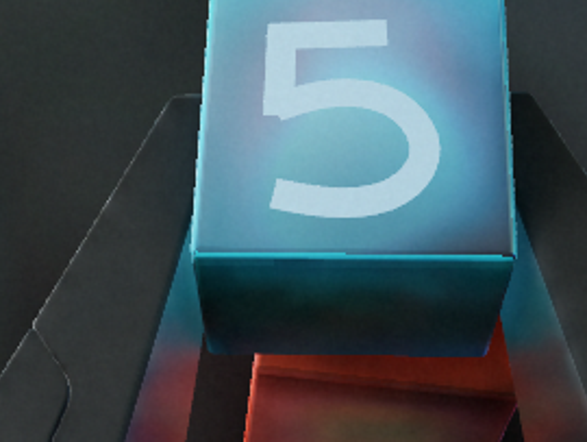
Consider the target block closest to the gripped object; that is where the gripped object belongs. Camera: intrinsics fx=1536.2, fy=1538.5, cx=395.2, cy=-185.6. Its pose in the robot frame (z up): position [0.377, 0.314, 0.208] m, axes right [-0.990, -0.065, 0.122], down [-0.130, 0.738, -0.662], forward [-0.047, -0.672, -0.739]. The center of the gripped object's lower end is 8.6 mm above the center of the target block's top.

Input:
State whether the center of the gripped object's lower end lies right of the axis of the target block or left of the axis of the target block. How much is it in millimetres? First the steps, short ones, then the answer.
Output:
Leading end at [349, 222], target block at [396, 259]
Gap along the axis ≈ 8.6 mm
Pushed straight on, it lands at [342, 256]
Its miss has a component of 53.1 px left
Scale that way ≈ 8.59 px/mm
Offset = 53.1 / 8.59 = 6.2 mm
=> Left, 6.2 mm
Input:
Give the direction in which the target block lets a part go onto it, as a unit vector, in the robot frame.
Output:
[0.00, 0.00, -1.00]
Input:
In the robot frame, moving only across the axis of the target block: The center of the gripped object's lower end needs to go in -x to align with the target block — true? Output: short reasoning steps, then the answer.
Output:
Move right ≈ 6.2 mm, along [-0.99, 0.15, 0.00]
Move away from the camera ≈ 1.4 mm, along [-0.15, -0.99, 0.00]
x: 6.2 × -0.99 + 1.4 × -0.15 = -6.3 mm
=> Yes
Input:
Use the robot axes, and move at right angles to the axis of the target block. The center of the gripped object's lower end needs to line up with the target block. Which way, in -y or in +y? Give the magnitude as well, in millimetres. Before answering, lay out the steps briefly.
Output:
Move right ≈ 6.2 mm, along [-0.99, 0.15, 0.00]
Move away from the camera ≈ 1.4 mm, along [-0.15, -0.99, 0.00]
y: 6.2 × 0.15 + 1.4 × -0.99 = -0.5 mm
=> -y, 0.5 mm
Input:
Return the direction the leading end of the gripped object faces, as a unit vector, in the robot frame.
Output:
[-0.07, -0.11, -0.99]
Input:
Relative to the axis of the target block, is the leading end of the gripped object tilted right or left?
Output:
Right
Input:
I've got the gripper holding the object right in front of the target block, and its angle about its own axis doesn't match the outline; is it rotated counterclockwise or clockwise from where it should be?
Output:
It's rotated 4° counterclockwise from where it should be.
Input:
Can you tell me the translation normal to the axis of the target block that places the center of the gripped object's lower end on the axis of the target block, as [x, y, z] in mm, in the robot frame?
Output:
[-6.3, -0.5, 0.0]
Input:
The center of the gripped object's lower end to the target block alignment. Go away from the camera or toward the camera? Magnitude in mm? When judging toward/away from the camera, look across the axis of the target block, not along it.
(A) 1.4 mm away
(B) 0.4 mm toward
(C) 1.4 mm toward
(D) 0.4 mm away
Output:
A
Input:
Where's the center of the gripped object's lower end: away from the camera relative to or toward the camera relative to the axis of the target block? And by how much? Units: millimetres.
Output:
Toward, 1.4 mm
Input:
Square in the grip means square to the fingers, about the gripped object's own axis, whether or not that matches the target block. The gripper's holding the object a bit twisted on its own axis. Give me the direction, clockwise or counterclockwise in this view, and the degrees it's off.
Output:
Clockwise, 2°
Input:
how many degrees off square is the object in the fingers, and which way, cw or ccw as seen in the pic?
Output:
2° cw
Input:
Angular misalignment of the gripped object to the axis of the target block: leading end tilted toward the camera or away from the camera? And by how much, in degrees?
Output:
Away, 7 deg
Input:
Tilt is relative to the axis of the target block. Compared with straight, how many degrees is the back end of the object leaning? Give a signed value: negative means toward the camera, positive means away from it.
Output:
-7°
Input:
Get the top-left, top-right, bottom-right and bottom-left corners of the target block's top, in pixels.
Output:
[282, 130], [525, 159], [522, 402], [251, 371]
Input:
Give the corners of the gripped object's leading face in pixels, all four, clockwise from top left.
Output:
[224, 97], [478, 101], [487, 359], [206, 356]
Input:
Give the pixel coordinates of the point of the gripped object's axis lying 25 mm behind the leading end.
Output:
[355, 127]
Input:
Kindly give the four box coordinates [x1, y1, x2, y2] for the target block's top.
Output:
[251, 130, 525, 402]
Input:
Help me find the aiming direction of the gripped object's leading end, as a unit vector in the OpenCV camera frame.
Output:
[-0.05, 0.59, 0.81]
